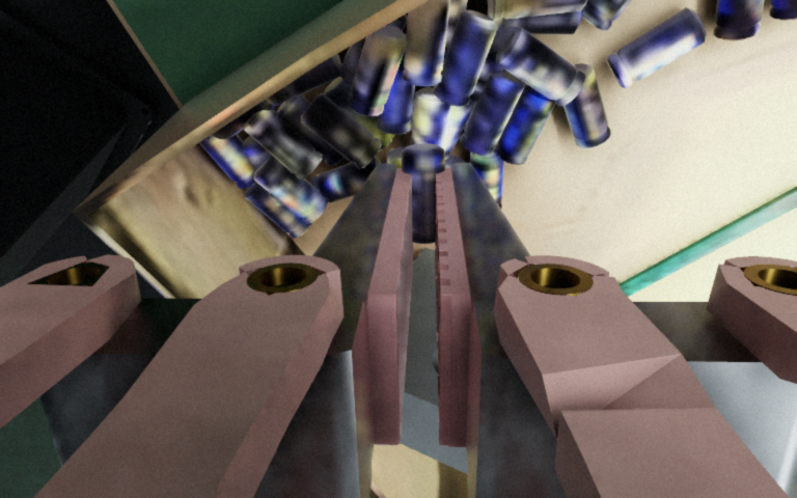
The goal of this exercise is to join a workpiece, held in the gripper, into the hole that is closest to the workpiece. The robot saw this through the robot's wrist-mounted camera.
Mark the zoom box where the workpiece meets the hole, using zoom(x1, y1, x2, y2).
zoom(230, 80, 570, 420)
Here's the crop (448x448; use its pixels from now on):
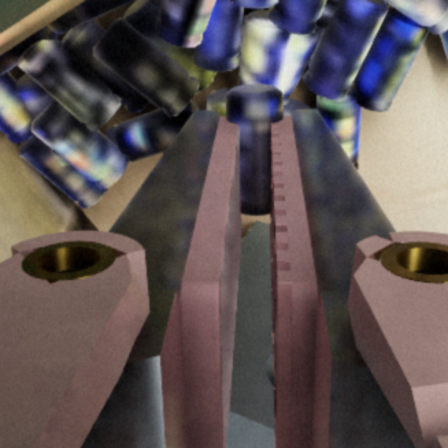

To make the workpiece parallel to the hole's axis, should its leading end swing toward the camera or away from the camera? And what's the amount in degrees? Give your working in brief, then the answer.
If it were straight, the workpiece would be seen about 52° from end-on
It's seen about 69° from end-on
Its tail end leans 69 - 52 = 17° away from the camera, so its leading end points toward the camera
So: Away, 17 degrees

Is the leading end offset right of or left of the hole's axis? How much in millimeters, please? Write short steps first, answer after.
Leading end at (256,207), hole at (300,368)
Gap along the axis ≈ 32.3 mm
Pushed straight in, it lands at (258,348)
Its miss has a component of 41.6 px left
Scale that way ≈ 5.64 px/mm
Offset = 41.6 / 5.64 = 7.4 mm
So: Left, 7.4 mm

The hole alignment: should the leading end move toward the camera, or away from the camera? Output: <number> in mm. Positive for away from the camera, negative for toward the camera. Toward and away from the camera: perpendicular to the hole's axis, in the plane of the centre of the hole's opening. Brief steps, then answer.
Leading end at (256,207), hole at (300,368)
Gap along the axis ≈ 32.3 mm
Pushed straight in, it lands at (258,348)
Its miss has a component of 19.3 px away from the camera
Scale that way ≈ 4.35 px/mm
Offset = 19.3 / 4.35 = 4.4 mm
So: -4.4

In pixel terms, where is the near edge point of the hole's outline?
(300,397)

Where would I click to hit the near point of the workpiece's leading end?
(255,218)

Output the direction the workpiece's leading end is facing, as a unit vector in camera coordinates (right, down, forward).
[0.04, 0.92, 0.38]

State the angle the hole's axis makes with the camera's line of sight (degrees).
40 degrees
